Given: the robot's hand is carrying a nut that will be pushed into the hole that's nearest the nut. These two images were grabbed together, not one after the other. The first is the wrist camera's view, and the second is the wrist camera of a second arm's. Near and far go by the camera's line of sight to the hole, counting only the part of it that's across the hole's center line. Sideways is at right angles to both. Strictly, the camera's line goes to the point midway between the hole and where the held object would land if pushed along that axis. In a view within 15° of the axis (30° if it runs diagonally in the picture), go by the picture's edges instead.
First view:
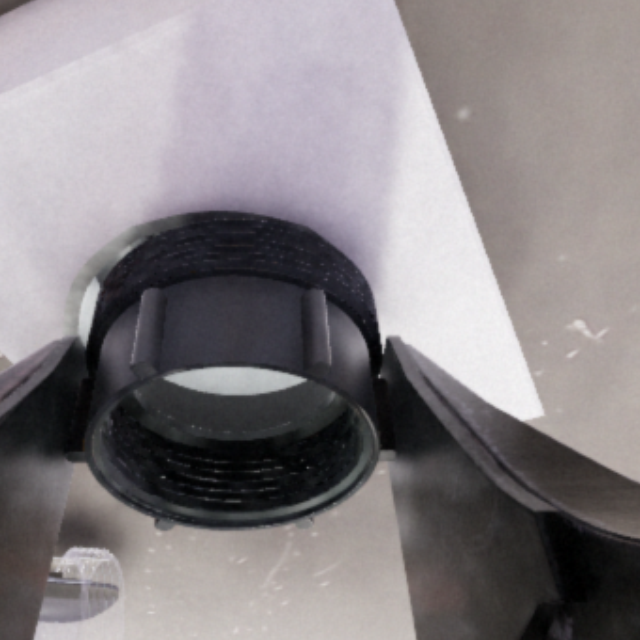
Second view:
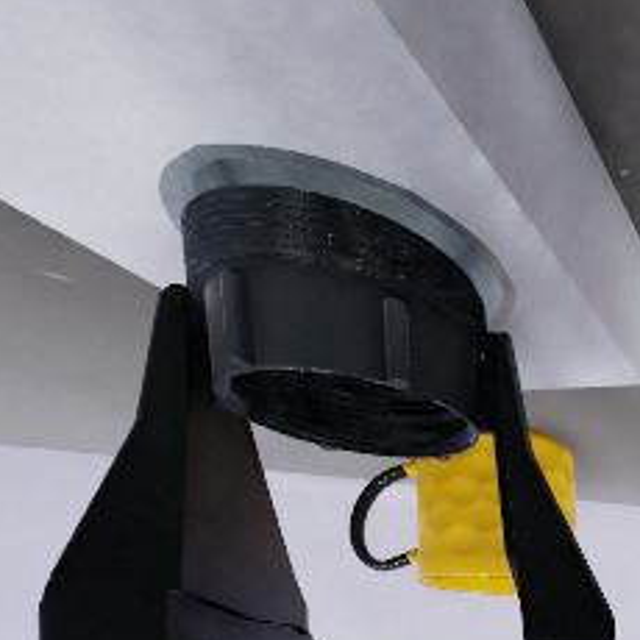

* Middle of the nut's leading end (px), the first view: (238, 320)
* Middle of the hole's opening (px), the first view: (222, 331)
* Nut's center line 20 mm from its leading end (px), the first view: (236, 400)
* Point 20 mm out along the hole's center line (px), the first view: (219, 410)
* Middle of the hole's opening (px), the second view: (360, 264)
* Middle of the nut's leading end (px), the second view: (348, 275)
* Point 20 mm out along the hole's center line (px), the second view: (365, 357)
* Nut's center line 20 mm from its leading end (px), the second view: (354, 365)
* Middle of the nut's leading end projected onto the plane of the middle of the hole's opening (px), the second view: (348, 272)
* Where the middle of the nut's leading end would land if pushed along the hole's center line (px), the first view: (238, 317)
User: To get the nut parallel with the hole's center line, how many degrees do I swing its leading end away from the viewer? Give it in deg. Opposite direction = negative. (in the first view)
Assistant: 1
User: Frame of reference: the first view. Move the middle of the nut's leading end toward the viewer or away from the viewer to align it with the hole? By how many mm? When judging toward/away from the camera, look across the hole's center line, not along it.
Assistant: 4.3 mm away
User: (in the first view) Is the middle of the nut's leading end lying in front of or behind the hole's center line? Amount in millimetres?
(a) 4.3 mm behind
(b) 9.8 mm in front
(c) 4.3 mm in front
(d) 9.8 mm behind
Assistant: c
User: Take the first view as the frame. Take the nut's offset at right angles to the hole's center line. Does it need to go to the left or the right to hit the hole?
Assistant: left
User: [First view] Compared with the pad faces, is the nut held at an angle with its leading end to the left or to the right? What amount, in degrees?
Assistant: 0 degrees
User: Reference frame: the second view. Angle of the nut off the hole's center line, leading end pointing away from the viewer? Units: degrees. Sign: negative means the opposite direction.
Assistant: 1
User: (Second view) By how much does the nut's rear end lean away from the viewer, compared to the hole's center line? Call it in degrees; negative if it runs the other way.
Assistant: -1
